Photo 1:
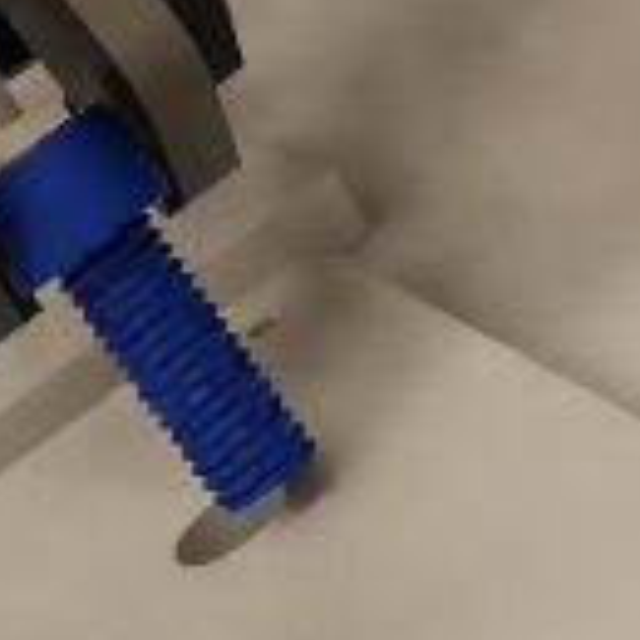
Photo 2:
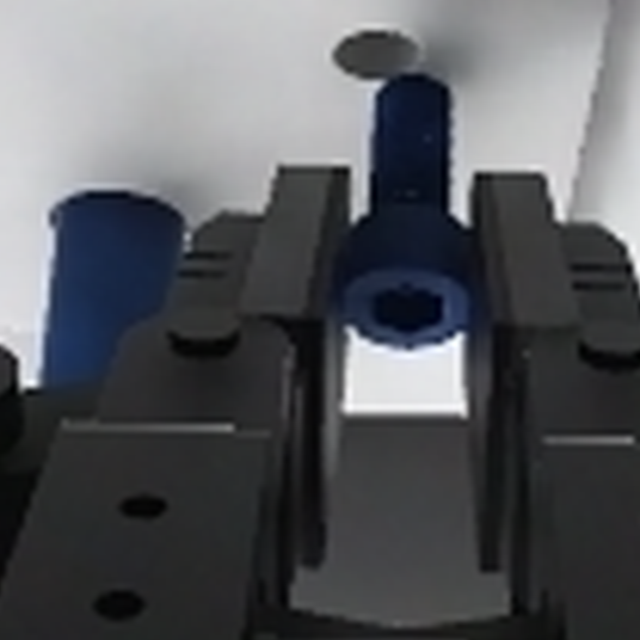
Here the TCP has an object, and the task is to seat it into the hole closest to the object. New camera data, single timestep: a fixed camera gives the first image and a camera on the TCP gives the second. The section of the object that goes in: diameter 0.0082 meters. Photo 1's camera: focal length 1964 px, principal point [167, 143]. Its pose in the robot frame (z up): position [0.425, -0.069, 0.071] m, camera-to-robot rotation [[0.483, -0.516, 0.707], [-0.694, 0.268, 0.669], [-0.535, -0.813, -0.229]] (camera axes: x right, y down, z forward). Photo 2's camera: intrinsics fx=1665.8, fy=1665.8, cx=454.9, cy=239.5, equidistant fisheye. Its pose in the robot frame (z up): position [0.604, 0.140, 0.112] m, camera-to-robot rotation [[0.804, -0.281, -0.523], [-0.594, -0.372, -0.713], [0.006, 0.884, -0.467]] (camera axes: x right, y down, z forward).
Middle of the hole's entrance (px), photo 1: [228, 520]
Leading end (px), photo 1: [269, 479]
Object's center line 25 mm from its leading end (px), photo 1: [58, 187]
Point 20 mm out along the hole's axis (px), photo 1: [76, 297]
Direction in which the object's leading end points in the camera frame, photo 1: [0.59, 0.81, 0.01]
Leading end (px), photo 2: [413, 98]
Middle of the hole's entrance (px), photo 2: [377, 56]
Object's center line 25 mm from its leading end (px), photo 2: [407, 283]
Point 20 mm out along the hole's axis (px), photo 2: [374, 226]
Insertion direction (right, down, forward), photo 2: [-0.01, -0.88, 0.47]
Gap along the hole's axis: 0.002 m
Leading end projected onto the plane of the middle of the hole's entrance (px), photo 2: [413, 79]
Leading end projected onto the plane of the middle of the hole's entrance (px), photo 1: [287, 506]

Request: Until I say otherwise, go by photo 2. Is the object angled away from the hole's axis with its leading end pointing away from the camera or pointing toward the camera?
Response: Away

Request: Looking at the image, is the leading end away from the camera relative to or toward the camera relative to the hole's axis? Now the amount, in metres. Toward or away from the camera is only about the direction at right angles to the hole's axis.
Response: Away, 0.004 m
